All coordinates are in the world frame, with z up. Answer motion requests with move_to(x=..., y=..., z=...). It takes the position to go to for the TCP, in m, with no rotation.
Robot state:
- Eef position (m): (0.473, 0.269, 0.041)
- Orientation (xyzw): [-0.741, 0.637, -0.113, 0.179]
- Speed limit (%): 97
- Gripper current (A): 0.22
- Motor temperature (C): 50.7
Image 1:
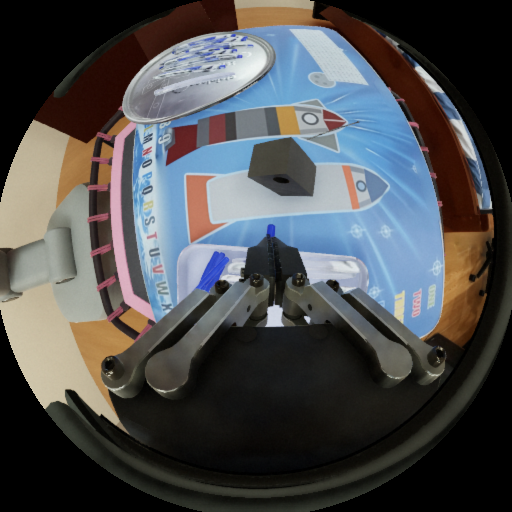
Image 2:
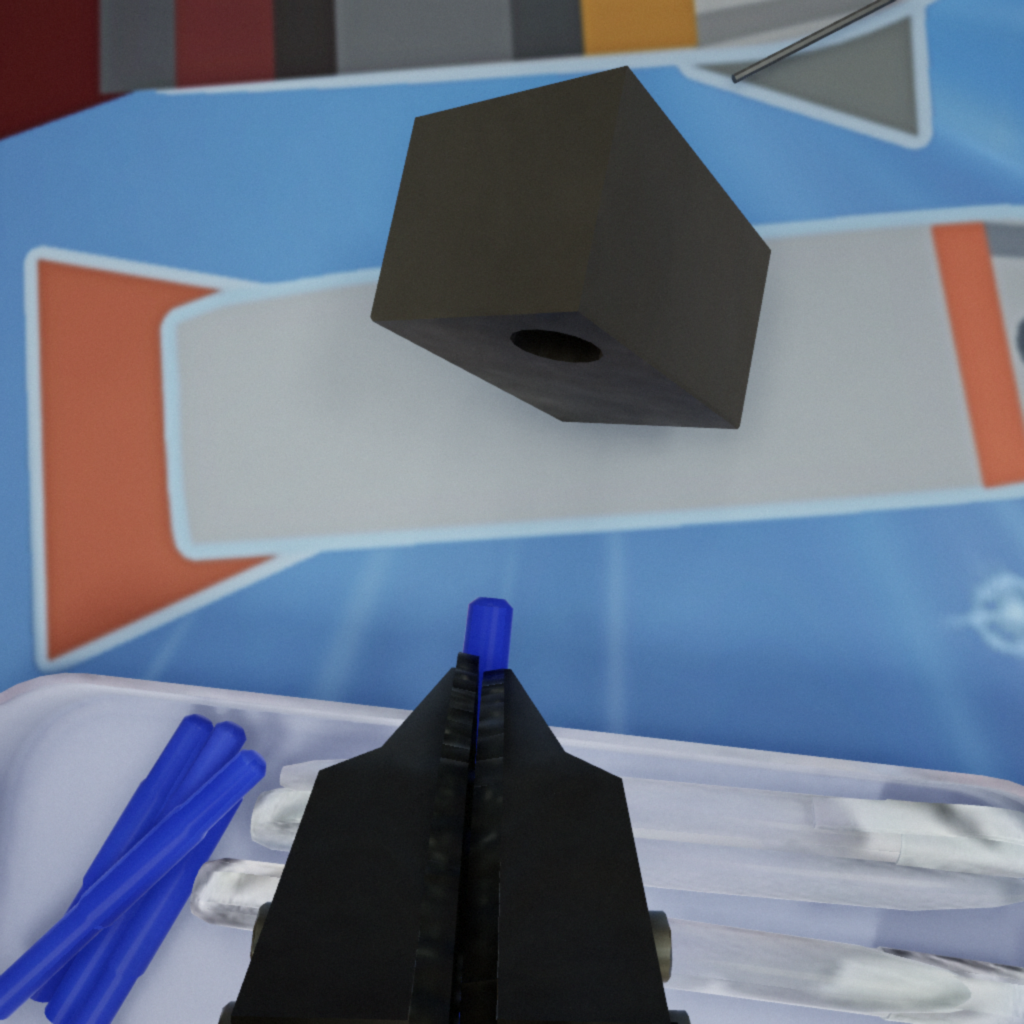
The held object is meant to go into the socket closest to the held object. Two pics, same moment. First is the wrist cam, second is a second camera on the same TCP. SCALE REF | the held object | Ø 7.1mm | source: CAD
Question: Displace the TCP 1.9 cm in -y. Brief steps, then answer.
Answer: Now at (0.473, 0.269, 0.041)
Move by (0.000, -0.019, 0.000)
x: 0.473 + 0.000 = 0.473
y: 0.269 - 0.019 = 0.250
z: 0.041 + 0.000 = 0.041
So: move_to(x=0.473, y=0.250, z=0.041)
